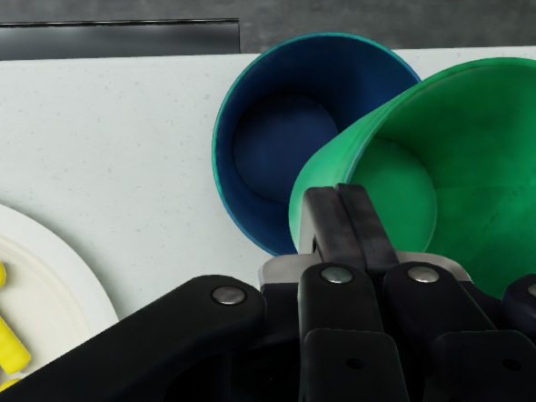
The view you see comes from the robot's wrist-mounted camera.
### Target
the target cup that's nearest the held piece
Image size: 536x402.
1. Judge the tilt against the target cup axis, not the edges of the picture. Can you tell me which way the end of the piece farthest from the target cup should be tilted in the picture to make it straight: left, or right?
Left
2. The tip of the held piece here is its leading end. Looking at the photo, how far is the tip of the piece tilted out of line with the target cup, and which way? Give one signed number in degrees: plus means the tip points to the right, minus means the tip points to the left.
-5.4°
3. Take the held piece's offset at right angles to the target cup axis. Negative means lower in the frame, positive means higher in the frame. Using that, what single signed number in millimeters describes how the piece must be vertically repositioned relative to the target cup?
+19.0 mm
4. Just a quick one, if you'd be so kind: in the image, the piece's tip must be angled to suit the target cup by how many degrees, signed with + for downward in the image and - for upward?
-1.6°
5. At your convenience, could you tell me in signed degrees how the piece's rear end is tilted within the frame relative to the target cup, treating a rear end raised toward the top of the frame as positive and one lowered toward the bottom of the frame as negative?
+1.6°
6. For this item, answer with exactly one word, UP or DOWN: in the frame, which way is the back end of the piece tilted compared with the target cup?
UP
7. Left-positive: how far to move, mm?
9.5 mm
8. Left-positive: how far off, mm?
-9.5 mm
